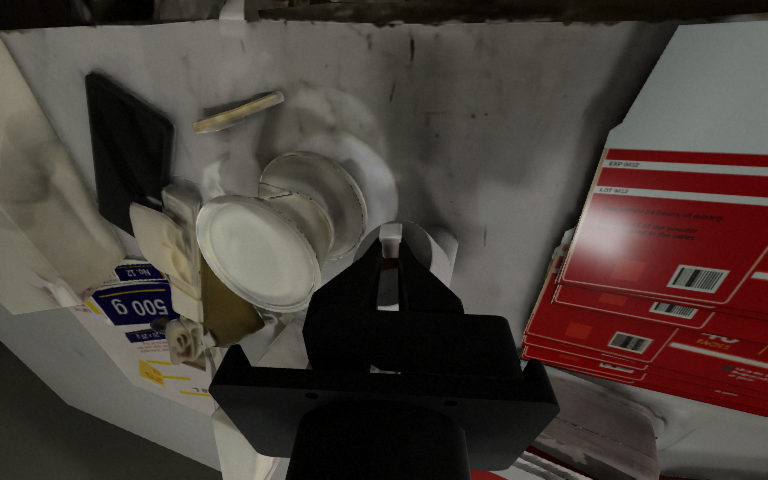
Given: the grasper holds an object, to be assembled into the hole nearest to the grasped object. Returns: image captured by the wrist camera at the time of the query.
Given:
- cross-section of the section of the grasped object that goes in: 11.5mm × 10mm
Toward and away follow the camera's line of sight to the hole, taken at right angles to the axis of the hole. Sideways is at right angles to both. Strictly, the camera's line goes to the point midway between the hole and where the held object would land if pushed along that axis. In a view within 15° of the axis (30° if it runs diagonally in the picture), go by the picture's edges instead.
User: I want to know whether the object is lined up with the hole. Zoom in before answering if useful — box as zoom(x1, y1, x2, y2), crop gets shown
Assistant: zoom(330, 200, 430, 300)
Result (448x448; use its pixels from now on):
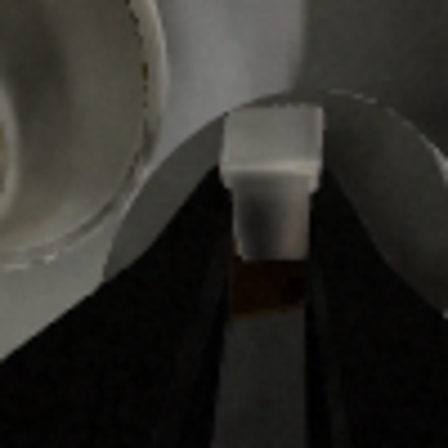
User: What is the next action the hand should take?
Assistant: Swing the object's rear end 20° toward the bottom of the picture and 19° to the far side, pivoting on its leading end. Move the object 5 mm toward the bottom of the picture and 1 mm to the far side. Then guide it straight in.
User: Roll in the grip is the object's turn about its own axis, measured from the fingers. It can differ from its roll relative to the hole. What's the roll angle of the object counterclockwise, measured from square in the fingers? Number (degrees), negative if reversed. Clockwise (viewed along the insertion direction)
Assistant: -1
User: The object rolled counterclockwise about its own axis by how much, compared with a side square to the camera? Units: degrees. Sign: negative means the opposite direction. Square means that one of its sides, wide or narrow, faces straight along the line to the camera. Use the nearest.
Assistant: -6
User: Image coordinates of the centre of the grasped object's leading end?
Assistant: [273, 234]
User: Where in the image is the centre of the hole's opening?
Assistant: [265, 272]
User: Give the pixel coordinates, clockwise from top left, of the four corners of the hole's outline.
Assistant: [227, 244], [306, 228], [305, 303], [224, 317]
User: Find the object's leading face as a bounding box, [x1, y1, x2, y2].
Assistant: [239, 201, 308, 264]
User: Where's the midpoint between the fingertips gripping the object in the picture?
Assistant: [272, 202]
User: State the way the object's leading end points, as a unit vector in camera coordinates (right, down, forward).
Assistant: [0.04, 0.49, 0.87]
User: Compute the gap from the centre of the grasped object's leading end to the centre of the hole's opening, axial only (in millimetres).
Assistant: 6
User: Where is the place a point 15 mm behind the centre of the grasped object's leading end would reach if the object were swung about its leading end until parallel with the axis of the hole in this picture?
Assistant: [219, 191]
